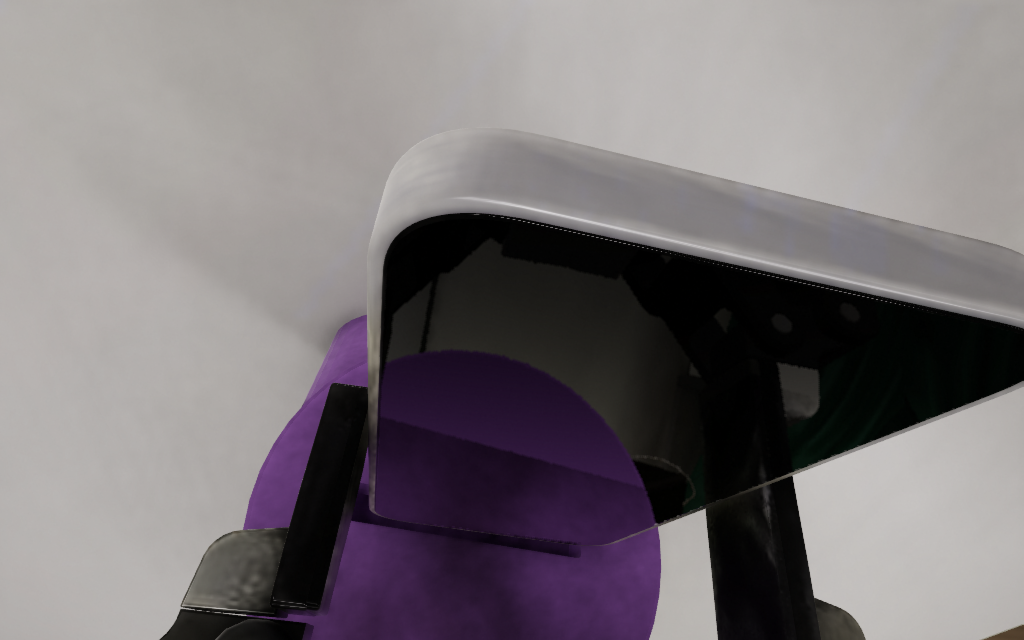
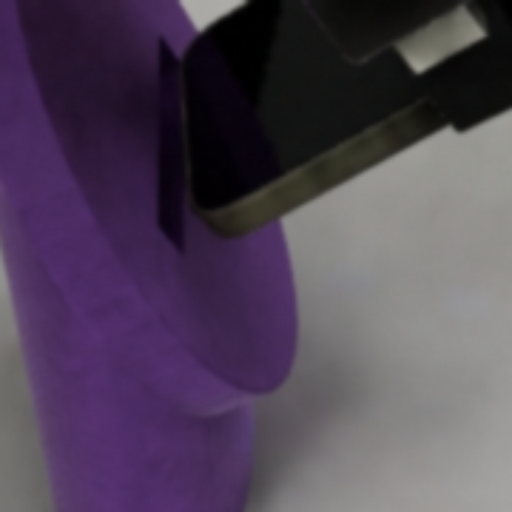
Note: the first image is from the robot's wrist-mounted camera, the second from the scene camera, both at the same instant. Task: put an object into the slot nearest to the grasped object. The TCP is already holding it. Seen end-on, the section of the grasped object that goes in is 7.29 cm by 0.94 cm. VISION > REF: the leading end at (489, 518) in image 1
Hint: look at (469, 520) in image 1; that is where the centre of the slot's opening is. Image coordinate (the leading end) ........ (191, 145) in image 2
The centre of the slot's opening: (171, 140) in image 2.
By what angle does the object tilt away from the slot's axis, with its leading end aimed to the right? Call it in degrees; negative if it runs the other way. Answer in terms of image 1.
2
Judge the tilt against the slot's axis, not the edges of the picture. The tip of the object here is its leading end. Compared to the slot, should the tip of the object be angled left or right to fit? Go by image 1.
Left.
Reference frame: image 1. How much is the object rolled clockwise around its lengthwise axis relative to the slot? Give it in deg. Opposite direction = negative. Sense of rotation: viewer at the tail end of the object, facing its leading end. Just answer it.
-1
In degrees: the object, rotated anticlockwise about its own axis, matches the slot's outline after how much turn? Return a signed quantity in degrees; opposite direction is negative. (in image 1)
-1
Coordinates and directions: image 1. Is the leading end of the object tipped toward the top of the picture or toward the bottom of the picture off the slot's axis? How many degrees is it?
4° up
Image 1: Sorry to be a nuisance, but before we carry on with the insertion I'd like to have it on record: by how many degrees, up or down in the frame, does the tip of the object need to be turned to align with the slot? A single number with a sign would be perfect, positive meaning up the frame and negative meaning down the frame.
-4°
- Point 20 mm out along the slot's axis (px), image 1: (483, 504)
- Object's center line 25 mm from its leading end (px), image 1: (506, 502)
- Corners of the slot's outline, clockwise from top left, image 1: (355, 481), (581, 521), (580, 558), (345, 519)
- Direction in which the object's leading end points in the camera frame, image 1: [-0.21, 0.48, 0.85]
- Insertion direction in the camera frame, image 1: [-0.25, 0.53, 0.81]
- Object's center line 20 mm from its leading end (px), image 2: (261, 105)
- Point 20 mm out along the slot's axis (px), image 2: (242, 106)
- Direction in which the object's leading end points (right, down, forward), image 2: [-0.83, 0.42, 0.36]
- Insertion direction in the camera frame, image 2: [-0.87, 0.35, 0.34]
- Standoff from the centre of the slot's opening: 0.006 m
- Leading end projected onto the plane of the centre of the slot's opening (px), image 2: (171, 154)
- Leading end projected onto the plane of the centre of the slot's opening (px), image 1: (485, 522)
